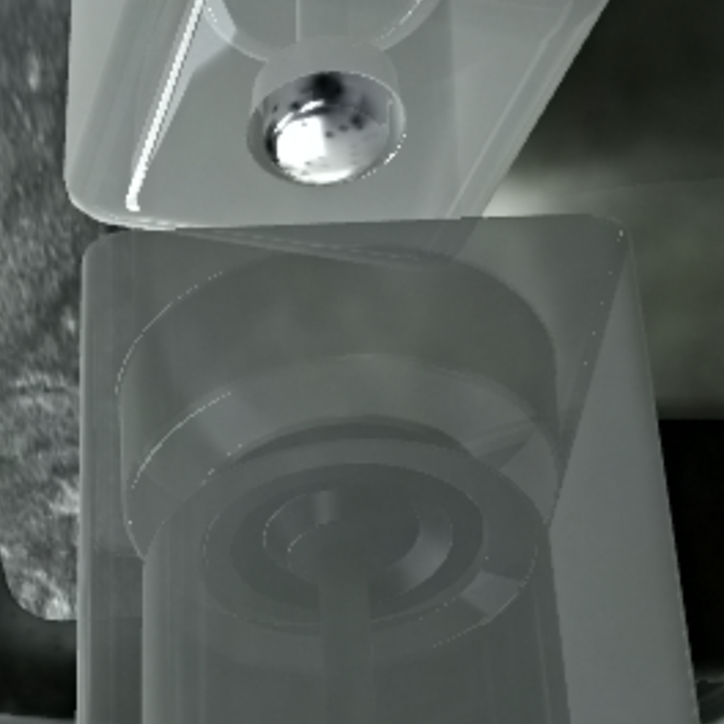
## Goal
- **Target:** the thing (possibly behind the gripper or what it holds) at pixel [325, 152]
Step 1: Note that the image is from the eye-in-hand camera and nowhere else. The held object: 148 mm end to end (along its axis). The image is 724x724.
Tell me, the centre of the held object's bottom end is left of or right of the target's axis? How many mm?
Right, 0.3 mm
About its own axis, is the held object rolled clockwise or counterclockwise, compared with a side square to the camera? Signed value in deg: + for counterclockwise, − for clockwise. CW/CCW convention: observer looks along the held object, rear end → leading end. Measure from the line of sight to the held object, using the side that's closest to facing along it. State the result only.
-7
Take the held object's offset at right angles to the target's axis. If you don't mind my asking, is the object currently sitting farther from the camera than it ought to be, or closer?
closer
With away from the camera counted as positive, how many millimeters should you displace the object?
4.4 mm
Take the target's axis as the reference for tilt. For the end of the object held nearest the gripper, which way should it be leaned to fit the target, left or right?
left
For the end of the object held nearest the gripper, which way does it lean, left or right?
right
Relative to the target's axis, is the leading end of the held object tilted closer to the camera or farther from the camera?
Farther
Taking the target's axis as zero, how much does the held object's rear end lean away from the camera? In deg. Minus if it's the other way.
-4
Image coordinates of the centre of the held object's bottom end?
[332, 398]
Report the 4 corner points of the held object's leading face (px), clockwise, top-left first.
[80, 226], [637, 205], [543, 543], [90, 553]
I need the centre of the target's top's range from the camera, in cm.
24.1 cm
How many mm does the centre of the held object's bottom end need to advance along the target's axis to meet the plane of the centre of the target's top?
34.2 mm
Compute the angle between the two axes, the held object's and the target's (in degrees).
4 degrees
